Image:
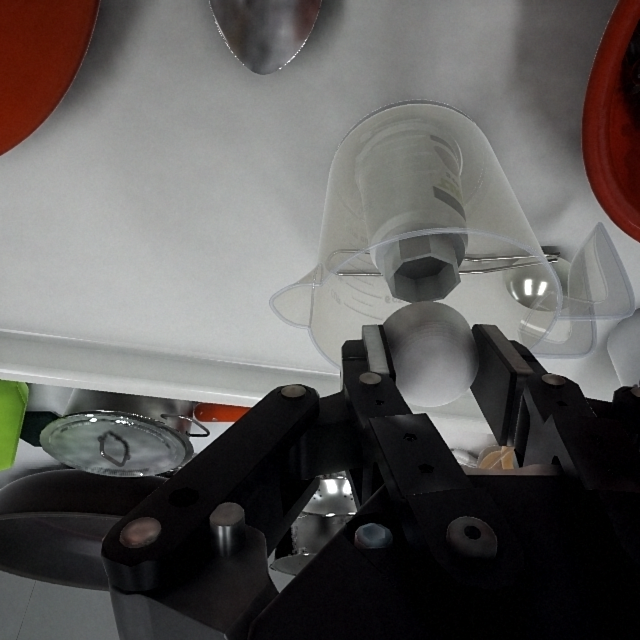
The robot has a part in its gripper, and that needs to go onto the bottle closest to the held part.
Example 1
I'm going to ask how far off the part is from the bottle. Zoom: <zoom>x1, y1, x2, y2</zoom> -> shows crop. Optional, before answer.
<zoom>320, 200, 530, 410</zoom>
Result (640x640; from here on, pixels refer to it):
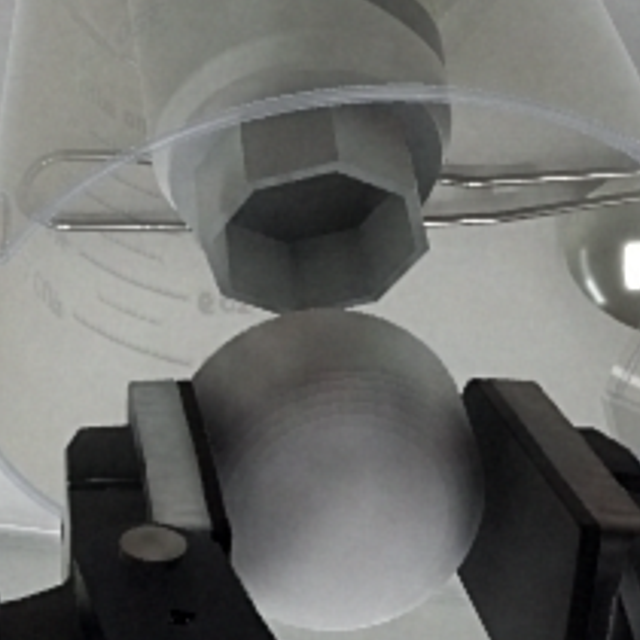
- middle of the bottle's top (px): (314, 244)
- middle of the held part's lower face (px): (316, 450)
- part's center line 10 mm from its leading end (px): (334, 490)
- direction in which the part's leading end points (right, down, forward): [0.01, -0.36, 0.93]
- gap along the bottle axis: 25 mm
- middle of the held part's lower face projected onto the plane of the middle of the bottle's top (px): (293, 273)

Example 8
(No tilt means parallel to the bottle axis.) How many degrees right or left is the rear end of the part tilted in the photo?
7° right.

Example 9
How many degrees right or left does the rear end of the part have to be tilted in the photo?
7° left.

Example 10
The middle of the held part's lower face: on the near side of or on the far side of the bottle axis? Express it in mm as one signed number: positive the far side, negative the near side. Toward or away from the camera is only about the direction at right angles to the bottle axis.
4

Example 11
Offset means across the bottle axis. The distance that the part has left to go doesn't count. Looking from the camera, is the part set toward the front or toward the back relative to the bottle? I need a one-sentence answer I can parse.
It is set toward the back.

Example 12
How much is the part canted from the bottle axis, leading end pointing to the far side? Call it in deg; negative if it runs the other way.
29
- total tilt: 30°
